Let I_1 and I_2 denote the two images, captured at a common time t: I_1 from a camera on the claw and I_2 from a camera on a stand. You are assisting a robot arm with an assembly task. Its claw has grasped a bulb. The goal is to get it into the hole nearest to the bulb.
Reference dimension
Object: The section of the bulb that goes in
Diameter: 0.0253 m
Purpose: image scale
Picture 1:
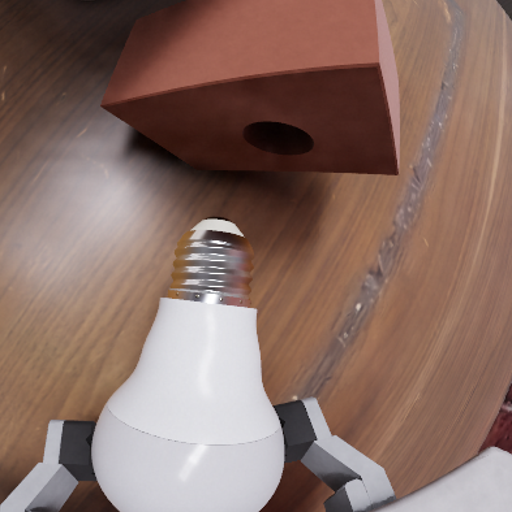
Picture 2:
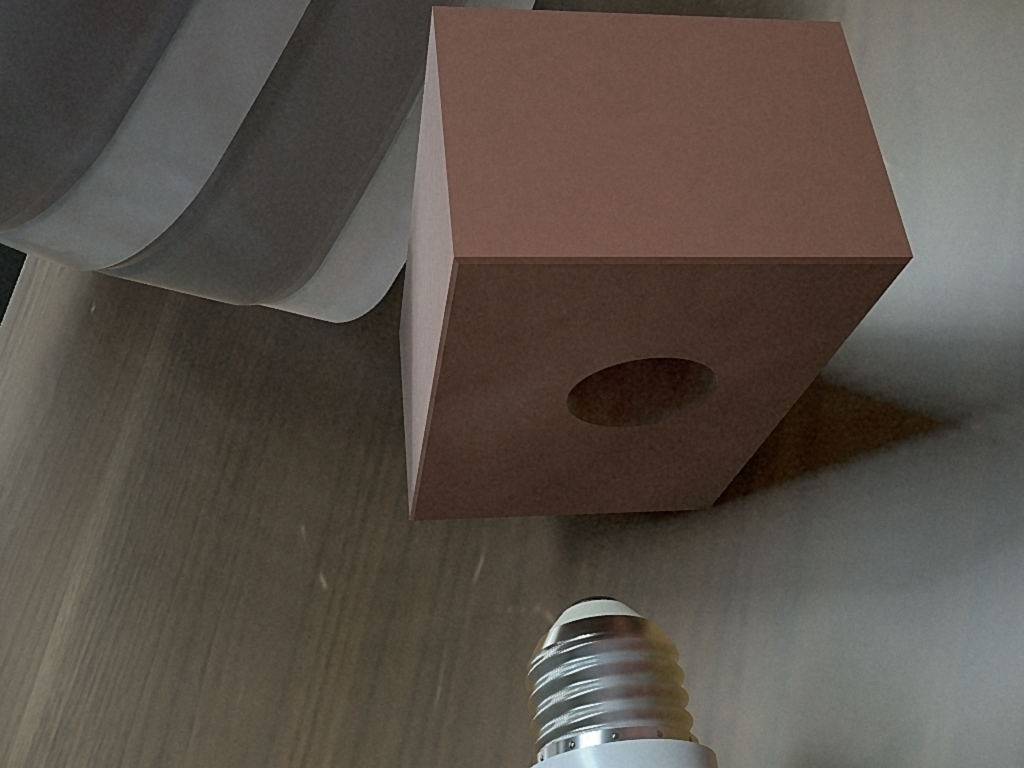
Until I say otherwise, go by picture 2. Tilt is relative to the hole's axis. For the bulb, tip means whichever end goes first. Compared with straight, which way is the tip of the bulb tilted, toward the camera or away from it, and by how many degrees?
Away from the camera, 8°

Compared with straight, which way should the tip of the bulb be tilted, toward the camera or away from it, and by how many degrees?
Toward the camera, 8°

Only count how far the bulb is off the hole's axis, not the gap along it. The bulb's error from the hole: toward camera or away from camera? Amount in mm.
Away from camera, 7 mm.

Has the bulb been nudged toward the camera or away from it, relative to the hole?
Away from it

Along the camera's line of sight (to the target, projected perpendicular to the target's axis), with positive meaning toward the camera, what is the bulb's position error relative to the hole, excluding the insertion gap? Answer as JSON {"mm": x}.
{"mm": -7}

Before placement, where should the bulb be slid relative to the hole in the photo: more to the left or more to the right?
It should be slid more to the right.
